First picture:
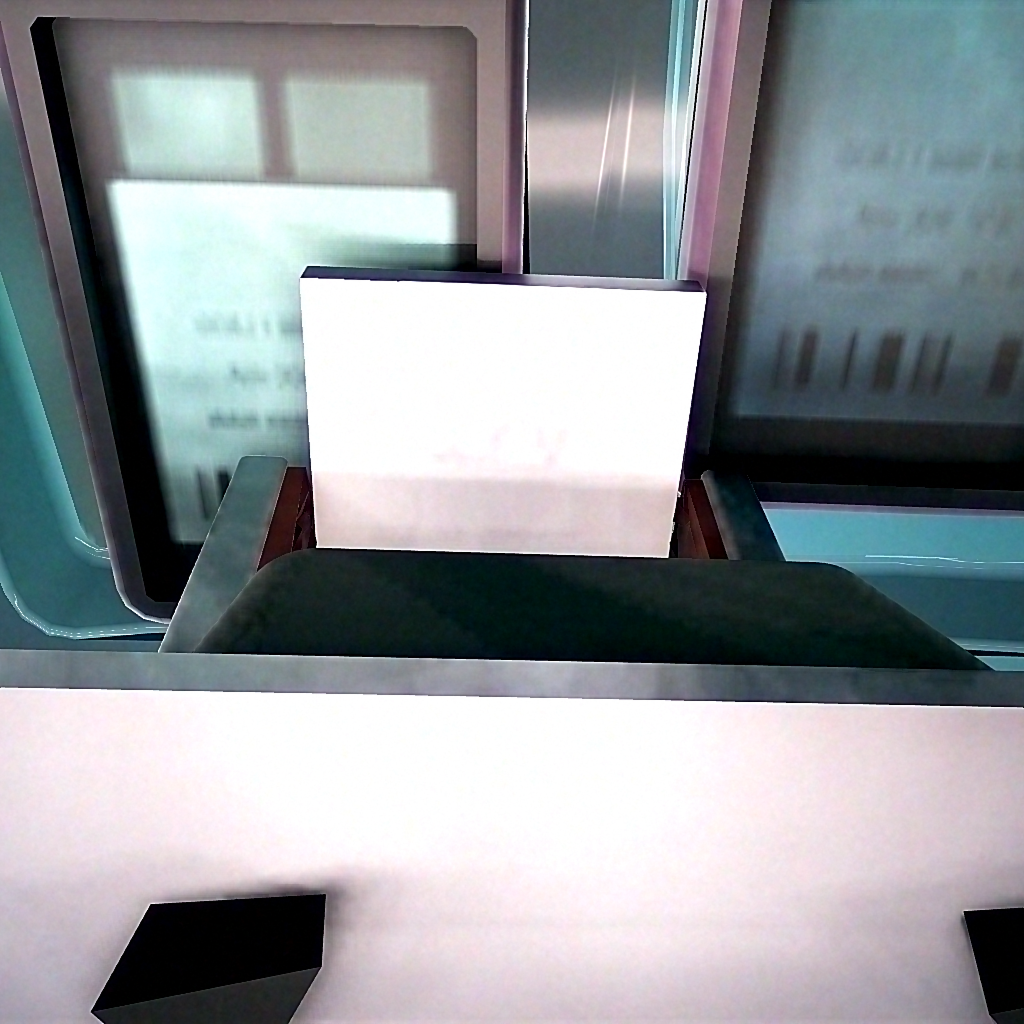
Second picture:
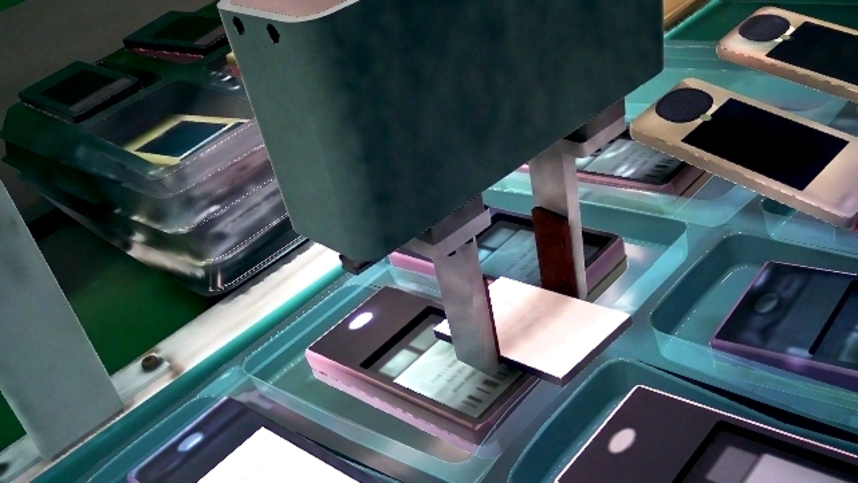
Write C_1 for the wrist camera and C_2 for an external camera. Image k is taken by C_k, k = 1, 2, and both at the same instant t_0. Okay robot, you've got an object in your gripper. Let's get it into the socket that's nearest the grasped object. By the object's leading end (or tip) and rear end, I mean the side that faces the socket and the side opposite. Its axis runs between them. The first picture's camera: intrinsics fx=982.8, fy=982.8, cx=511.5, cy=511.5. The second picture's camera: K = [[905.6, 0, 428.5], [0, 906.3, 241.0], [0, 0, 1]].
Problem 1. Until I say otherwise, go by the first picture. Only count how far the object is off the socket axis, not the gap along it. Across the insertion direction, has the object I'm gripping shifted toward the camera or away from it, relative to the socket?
It has shifted away from the camera.
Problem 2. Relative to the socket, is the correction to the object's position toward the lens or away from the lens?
Toward the lens
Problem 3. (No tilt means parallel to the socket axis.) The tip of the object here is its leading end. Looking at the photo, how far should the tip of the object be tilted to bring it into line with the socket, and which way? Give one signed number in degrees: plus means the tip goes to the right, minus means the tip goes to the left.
3°
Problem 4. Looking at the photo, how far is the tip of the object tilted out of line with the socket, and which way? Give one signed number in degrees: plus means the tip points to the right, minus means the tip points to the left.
-3°
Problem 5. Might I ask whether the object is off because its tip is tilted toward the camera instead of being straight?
No
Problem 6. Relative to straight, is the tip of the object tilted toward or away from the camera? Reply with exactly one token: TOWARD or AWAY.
AWAY
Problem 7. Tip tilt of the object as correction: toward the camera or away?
As correction, the tip should be tilted 2° toward the camera.
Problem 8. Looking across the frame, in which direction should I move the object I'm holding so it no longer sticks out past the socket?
To the left.
